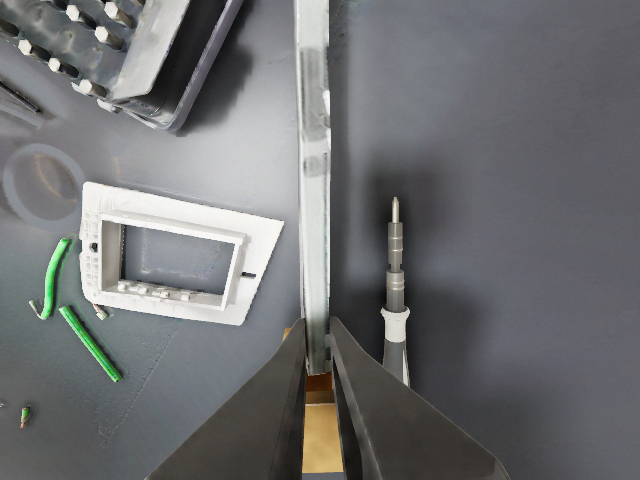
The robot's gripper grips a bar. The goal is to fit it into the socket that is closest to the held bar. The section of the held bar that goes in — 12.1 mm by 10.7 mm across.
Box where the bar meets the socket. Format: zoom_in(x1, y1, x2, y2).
zoom_in(250, 290, 390, 430)
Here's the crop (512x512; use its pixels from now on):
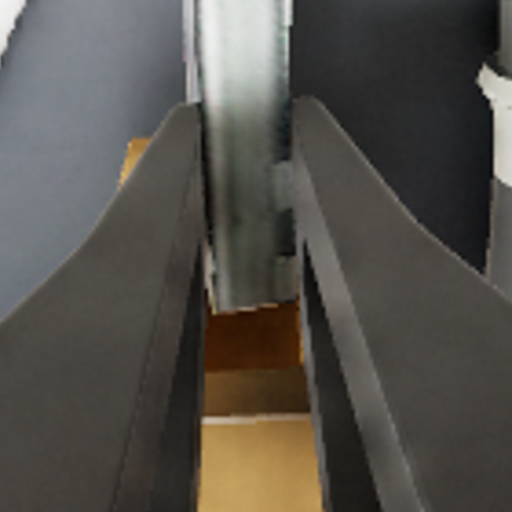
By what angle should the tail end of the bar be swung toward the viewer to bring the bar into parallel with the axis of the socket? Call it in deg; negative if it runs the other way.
0
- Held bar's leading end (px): (246, 280)
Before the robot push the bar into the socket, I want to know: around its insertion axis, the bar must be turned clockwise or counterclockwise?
Clockwise
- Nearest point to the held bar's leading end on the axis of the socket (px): (246, 305)
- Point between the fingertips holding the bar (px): (247, 142)
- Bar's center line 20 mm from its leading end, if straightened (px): (239, 133)
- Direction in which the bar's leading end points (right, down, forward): [0.02, 0.98, 0.20]
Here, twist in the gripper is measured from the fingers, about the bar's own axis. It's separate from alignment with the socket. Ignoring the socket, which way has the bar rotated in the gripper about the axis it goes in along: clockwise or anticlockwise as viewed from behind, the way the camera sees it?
anticlockwise
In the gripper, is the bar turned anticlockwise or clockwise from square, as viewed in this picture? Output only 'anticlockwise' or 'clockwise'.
anticlockwise
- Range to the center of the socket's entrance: 13.1 cm
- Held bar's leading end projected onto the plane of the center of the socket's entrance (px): (247, 301)
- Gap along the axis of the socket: 3 mm
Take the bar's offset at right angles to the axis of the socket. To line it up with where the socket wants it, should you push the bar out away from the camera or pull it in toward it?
Pull in
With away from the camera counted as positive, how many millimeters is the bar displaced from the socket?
4 mm
